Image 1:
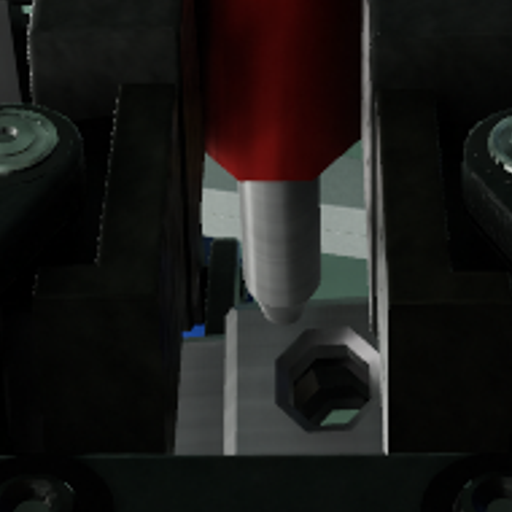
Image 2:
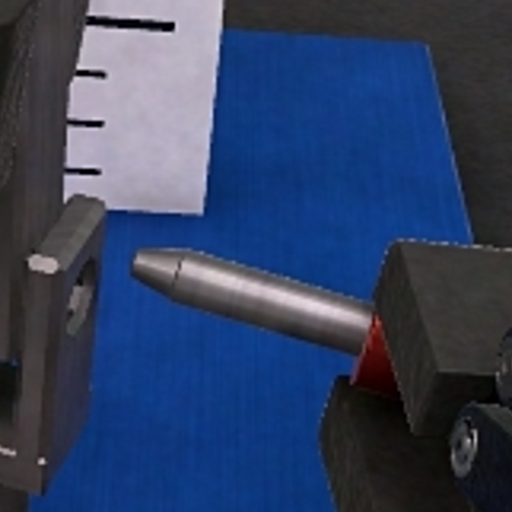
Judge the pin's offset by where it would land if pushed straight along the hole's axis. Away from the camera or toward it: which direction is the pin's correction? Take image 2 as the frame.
Toward the camera.
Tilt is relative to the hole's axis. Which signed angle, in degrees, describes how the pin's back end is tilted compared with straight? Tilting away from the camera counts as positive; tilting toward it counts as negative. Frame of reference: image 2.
+10°
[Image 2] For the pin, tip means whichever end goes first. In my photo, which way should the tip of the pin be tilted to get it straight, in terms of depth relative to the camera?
Away from the camera
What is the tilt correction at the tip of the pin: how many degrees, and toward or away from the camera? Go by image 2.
10° away from the camera
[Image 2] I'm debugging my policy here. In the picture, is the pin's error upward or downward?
Upward
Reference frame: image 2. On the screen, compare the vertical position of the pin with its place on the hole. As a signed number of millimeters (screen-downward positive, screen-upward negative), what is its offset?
-4.1 mm
